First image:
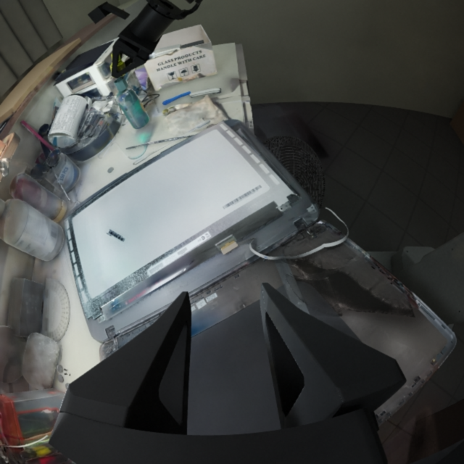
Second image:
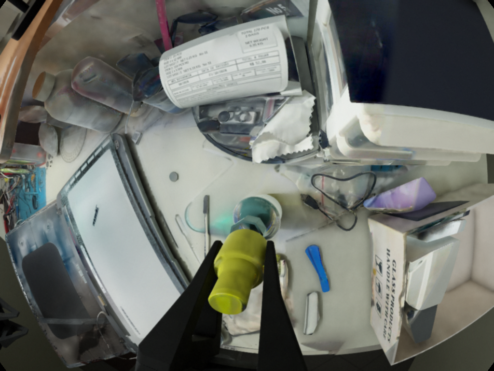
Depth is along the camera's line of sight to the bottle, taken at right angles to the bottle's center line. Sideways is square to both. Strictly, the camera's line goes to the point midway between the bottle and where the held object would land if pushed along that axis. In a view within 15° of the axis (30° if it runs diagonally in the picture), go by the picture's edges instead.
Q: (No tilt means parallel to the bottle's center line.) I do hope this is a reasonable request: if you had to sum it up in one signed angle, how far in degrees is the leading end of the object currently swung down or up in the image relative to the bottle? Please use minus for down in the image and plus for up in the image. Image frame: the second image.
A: +15°
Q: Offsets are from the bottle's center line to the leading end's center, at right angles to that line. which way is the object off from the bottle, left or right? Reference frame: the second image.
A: right
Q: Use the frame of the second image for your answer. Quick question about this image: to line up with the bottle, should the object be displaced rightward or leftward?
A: It should be displaced leftward.
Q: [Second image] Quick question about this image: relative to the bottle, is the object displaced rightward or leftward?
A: It's displaced rightward.
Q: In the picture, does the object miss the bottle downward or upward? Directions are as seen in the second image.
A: It misses downward in the picture.
